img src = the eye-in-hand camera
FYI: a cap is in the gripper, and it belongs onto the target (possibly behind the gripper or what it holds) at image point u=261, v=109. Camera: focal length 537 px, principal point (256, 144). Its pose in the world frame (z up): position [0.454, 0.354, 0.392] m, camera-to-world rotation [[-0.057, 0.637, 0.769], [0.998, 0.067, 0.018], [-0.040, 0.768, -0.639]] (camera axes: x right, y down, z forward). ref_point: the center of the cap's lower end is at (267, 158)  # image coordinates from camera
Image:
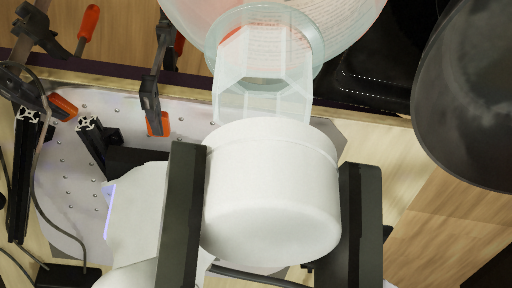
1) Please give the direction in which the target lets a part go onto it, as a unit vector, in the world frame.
[0.00, 0.00, -1.00]
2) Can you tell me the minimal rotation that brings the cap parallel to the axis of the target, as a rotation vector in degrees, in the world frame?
[1, -4, 0]
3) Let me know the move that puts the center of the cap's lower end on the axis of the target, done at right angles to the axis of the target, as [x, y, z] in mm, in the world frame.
[0.0, -1.8, 0.0]
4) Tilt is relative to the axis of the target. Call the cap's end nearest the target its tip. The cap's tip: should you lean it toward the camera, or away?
away
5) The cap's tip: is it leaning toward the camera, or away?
toward
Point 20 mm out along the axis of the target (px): (258, 175)
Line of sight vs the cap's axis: 56°
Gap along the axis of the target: 15 mm
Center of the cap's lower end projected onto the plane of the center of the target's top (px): (269, 110)
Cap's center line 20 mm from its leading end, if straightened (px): (264, 235)
